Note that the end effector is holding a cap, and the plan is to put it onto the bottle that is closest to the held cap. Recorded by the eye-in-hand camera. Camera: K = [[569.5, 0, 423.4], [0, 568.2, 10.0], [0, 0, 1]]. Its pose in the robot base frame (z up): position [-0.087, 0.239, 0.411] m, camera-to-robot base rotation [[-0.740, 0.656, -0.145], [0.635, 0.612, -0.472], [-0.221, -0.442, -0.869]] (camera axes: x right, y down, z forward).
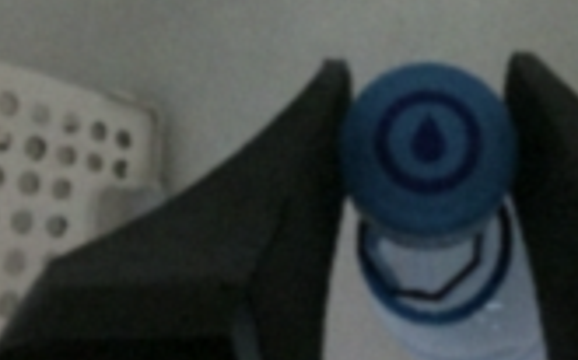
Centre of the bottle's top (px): x=419, y=228
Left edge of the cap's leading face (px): x=344, y=161
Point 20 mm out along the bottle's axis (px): x=390, y=214
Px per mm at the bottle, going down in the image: 5.7
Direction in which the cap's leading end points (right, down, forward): [-0.01, 0.52, 0.85]

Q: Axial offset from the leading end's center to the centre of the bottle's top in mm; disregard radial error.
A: Hard to tell from nearly end-on: about 0 to 12 mm. A side view would settle it.
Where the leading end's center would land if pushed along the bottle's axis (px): x=432, y=167
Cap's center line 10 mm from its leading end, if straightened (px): x=414, y=150

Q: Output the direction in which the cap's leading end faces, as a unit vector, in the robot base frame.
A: [0.23, -0.09, -0.97]

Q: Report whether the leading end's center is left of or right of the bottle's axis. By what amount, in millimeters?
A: Right, 2.5 mm

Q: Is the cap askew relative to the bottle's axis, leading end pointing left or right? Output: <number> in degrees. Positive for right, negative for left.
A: -13

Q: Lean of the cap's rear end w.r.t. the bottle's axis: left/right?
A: Right

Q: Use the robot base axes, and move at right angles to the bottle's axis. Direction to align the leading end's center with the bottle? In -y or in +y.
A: +y

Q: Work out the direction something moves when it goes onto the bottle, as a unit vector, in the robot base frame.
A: [0.00, 0.00, -1.00]

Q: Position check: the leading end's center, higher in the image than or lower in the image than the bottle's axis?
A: Higher

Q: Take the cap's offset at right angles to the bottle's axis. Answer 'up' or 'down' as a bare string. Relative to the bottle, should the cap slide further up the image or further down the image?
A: down
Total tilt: 14°
